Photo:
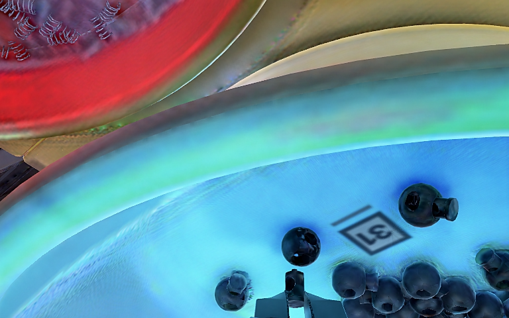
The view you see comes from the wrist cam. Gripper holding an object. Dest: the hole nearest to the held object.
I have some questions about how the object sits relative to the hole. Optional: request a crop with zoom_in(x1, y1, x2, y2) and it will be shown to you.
zoom_in(240, 218, 340, 318)
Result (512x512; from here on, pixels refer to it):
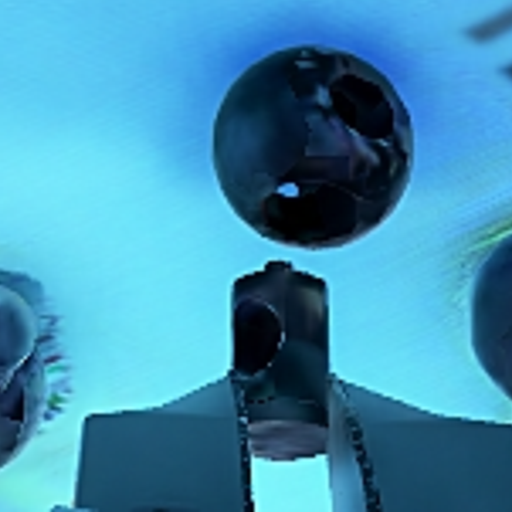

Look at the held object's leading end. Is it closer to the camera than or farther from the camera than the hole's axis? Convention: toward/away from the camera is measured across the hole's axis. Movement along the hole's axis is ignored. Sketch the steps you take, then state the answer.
Leading end at [279, 265], hole at [311, 212]
Gap along the axis ≈ 7.5 mm
Pushed straight in, it lands at [280, 191]
Its miss has a component of 20.3 px closer to the camera
Scale that way ≈ 6.55 px/mm
Offset = 20.3 / 6.55 = 3.1 mm
=> Closer

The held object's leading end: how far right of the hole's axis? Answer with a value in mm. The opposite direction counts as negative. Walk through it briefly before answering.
Leading end at [279, 265], hole at [311, 212]
Gap along the axis ≈ 7.5 mm
Pushed straight in, it lands at [280, 191]
Its miss has a component of 31.3 px left
Scale that way ≈ 11.48 px/mm
Offset = 31.3 / 11.48 = 2.7 mm
=> -2.7

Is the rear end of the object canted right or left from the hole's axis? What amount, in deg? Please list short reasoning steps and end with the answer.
Leading end at [279, 265]
10 mm back along its center line: [280, 378]
If it were straight, that would be at [277, 369]
The difference has a component of 3.9 px right
At about 12.13 px/mm, that's 3.9 / 12.13 = 0.3 mm
Its rear end leans asin(0.3 / 10) = 2° that way, so its leading end points left
=> 2 degrees right

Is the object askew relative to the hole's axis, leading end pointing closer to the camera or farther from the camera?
Closer

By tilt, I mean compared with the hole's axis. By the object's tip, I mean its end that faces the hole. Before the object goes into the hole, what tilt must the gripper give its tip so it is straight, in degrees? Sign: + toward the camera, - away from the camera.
-9°
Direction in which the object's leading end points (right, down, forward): [0.03, -0.81, 0.58]
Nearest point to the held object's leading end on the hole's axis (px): [310, 286]
